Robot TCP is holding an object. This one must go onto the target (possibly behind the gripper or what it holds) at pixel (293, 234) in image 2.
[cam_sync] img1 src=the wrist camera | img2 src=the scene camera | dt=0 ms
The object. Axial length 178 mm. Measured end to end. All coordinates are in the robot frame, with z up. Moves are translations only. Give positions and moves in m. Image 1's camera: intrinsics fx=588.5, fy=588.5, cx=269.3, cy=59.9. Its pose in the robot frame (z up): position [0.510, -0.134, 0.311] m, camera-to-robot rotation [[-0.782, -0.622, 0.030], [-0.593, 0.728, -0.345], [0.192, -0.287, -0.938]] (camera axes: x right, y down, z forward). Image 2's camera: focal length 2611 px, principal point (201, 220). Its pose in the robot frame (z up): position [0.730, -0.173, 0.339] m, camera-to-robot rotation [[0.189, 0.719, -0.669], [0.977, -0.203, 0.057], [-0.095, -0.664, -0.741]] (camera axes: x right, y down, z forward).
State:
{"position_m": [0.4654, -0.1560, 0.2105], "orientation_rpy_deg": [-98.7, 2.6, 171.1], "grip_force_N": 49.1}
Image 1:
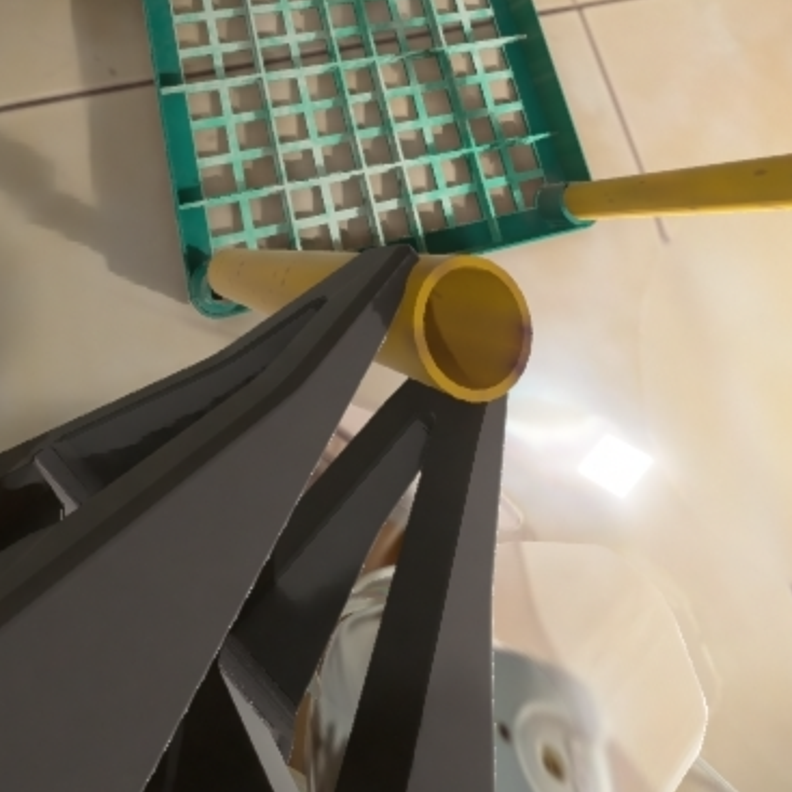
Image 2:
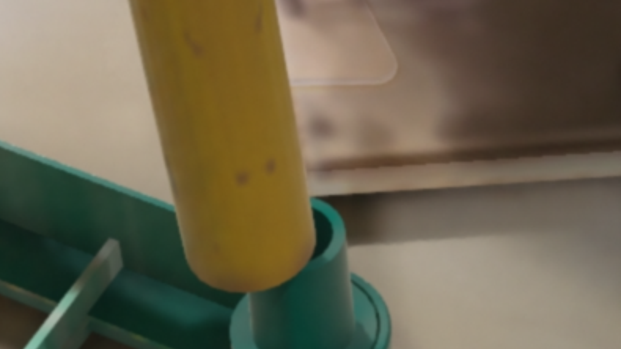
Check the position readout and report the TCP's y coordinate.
-0.1560

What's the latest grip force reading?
49.1 N

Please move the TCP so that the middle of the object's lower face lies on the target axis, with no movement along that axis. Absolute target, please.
[0.4625, -0.1491, 0.2105]
